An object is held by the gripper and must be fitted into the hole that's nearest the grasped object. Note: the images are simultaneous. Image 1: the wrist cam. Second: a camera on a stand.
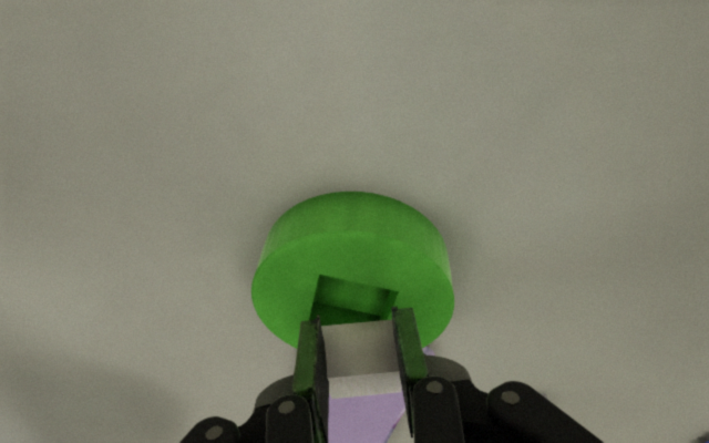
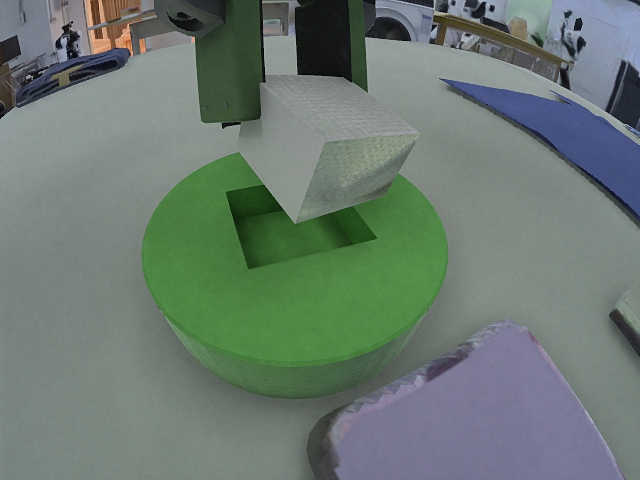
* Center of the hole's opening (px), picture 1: [351, 307]
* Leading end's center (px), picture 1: [359, 336]
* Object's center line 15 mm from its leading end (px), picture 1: [362, 372]
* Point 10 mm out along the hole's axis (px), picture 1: [350, 326]
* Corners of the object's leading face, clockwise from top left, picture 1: [320, 326], [396, 319], [393, 345], [326, 351]
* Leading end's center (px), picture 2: [311, 171]
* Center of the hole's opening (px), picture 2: [294, 212]
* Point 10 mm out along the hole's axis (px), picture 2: [294, 183]
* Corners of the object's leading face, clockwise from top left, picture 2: [237, 148], [326, 136], [383, 196], [290, 225]
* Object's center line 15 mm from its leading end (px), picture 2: [330, 122]
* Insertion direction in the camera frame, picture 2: [-0.05, 0.71, 0.70]
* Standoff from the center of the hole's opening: 13 mm
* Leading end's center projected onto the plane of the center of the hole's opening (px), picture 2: [310, 211]
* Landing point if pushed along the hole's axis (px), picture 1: [360, 310]
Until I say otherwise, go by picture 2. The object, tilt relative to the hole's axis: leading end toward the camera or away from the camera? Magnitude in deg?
6° away
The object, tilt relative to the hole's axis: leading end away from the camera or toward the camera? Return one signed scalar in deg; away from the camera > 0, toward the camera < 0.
6
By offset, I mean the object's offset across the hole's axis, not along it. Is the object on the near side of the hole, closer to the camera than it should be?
No
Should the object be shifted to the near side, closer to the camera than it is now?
Yes
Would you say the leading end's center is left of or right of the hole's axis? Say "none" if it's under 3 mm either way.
Right
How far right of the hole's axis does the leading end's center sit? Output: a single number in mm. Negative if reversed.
4
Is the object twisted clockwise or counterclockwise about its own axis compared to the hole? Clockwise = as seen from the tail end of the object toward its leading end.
Counterclockwise
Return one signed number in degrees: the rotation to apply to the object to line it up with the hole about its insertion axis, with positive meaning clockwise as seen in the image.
16
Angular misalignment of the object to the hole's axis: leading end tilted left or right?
Left
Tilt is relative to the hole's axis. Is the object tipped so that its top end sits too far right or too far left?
right
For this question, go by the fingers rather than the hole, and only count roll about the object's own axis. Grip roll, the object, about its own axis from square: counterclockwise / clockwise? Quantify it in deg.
3° clockwise
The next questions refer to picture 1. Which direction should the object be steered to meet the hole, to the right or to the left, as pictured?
It should be steered to the left.
